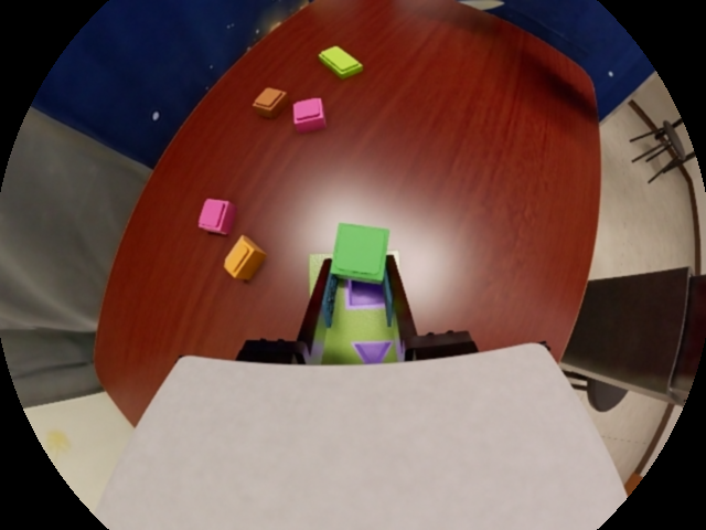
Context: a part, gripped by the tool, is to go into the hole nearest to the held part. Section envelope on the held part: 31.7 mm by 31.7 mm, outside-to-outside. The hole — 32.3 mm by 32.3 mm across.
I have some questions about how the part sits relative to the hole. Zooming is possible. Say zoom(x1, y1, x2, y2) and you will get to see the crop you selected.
zoom(280, 170, 430, 320)
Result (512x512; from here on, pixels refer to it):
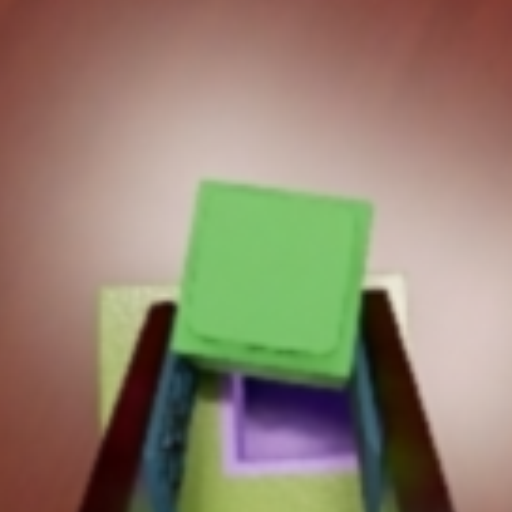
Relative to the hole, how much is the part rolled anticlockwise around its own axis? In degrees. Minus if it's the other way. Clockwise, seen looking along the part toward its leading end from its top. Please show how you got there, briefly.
Across its leading end, its midline runs from (211, 297) to (353, 318)
Matched to the hole, that would run from (210, 311) to (353, 304)
So it's rolled about 11° clockwise
Answer: -11
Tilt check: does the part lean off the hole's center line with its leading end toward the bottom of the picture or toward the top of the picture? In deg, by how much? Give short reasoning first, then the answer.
Leading end at (281, 308)
30 mm back along its center line: (275, 283)
If it were straight, that would be at (275, 286)
The difference has a component of 2.4 px toward the top of the picture
At about 5.34 px/mm, that's 2.4 / 5.34 = 0.4 mm
Its top leans asin(0.4 / 30) = 1° that way, so its leading end points toward the bottom of the picture
Answer: Down, 1 deg
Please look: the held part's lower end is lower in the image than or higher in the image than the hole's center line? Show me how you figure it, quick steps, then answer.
Leading end at (281, 308), hole at (306, 385)
Gap along the axis ≈ 1.5 mm
Pushed straight in, it lands at (282, 309)
Its miss has a component of 77.1 px toward the top of the picture
Scale that way ≈ 4.52 px/mm
Offset = 77.1 / 4.52 = 17.1 mm
Answer: Higher
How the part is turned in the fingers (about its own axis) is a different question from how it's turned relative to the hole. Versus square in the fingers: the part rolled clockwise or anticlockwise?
Clockwise
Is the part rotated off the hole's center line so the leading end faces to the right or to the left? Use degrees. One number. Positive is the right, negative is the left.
0
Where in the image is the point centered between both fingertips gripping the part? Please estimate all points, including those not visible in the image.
(270, 336)
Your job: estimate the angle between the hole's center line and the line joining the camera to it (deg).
3 deg
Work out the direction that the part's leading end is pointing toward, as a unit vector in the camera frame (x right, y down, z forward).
[0.08, 0.13, 0.99]
